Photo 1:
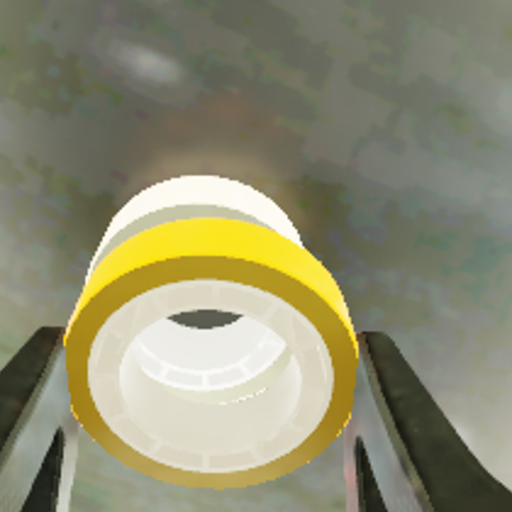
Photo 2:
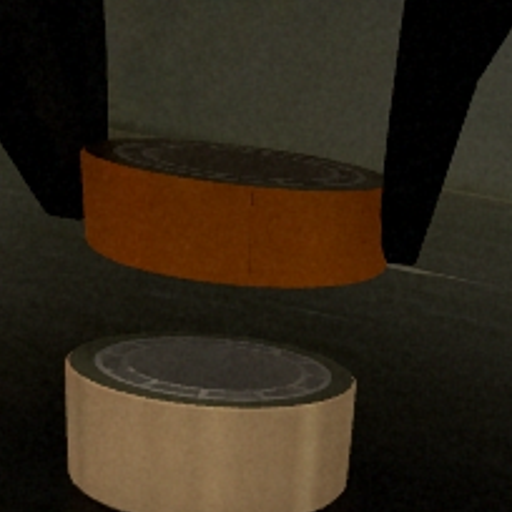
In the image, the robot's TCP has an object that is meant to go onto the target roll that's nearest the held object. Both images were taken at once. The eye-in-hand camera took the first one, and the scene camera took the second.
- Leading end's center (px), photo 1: (212, 340)
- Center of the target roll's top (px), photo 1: (199, 311)
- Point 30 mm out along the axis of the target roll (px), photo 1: (193, 400)
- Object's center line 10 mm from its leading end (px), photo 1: (210, 376)
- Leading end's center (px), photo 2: (242, 250)
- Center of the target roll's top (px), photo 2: (217, 365)
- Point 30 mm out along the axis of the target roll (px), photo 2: (224, 155)
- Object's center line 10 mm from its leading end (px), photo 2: (243, 179)
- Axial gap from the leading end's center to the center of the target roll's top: 17.1 mm
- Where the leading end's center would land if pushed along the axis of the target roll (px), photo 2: (237, 362)
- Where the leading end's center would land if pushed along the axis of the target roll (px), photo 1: (213, 296)

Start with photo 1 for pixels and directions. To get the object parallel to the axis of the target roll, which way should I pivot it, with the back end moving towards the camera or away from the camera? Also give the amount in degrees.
Towards, 4°

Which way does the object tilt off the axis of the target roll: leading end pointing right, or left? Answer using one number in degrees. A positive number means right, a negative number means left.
1

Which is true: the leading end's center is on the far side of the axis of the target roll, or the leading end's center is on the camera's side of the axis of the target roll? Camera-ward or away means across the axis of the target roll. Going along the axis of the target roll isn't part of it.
Camera's side

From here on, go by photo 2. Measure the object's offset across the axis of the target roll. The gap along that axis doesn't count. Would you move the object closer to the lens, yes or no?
Yes
